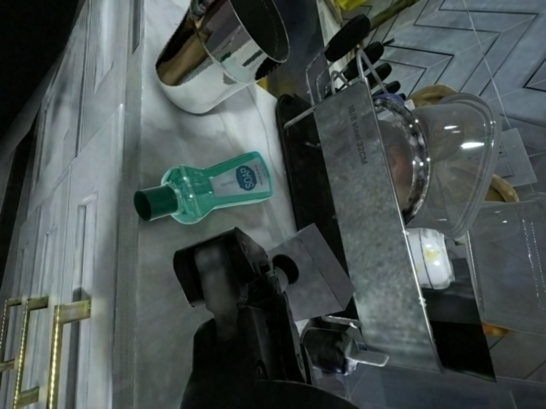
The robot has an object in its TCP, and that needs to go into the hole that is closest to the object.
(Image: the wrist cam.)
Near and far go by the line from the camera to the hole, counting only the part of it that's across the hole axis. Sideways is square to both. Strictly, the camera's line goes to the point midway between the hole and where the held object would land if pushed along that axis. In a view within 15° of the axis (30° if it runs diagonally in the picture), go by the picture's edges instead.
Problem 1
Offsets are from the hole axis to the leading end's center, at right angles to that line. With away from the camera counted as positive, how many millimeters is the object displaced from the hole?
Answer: 11 mm

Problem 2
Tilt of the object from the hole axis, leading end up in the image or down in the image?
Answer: Up
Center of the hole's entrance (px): (284, 269)
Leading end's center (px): (275, 278)
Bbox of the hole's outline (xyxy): [272, 255, 297, 283]
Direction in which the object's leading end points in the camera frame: [0.46, -0.29, 0.84]
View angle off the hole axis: 43.4°
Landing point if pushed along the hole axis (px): (277, 276)
